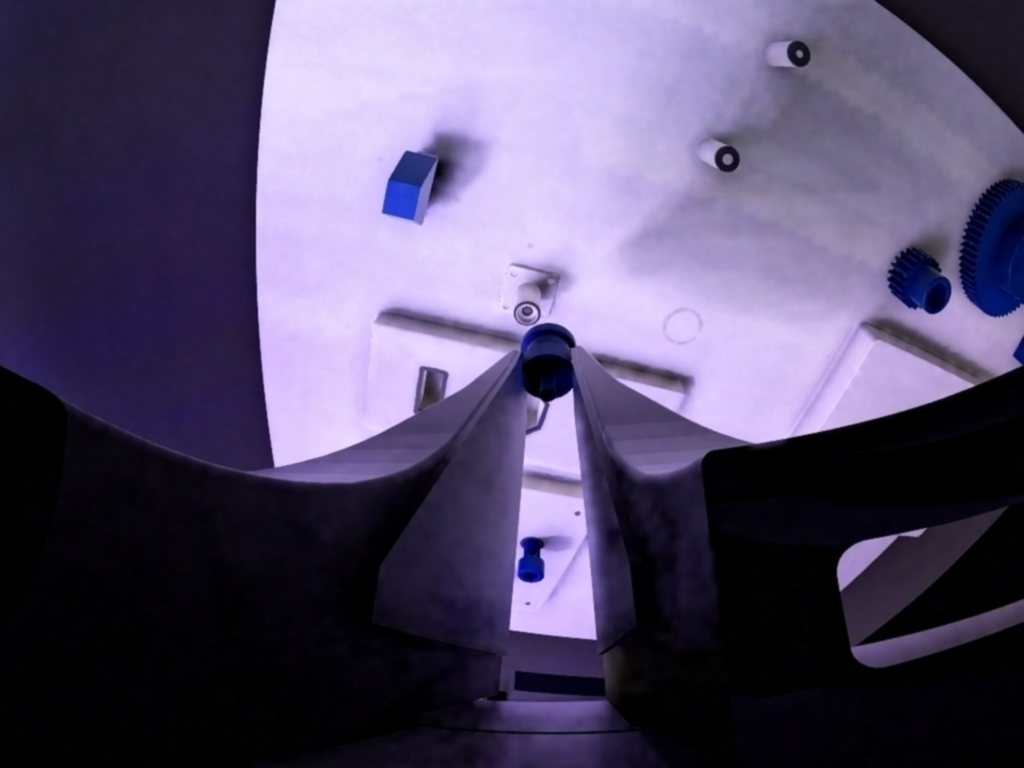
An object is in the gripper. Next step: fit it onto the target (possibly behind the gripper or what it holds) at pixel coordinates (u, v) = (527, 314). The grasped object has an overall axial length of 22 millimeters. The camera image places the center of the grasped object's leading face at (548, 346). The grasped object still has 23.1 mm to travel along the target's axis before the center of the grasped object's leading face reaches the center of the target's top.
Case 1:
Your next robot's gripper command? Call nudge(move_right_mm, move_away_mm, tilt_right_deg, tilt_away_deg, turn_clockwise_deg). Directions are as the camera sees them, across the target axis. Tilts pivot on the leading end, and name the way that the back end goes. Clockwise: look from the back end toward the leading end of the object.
nudge(-6.3, 2.5, 0, -1, 0)

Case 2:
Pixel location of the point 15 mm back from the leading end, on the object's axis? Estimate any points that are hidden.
(549, 379)

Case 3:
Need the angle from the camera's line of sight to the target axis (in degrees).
27

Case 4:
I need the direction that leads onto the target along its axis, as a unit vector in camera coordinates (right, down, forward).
[0.05, -0.58, 0.81]

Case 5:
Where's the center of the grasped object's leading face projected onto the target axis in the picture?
(524, 353)

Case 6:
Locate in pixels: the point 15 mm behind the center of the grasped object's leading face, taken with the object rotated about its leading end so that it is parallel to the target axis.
(549, 378)

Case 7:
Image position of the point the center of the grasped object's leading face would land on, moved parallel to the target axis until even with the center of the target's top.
(547, 307)

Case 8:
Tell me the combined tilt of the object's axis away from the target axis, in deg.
1
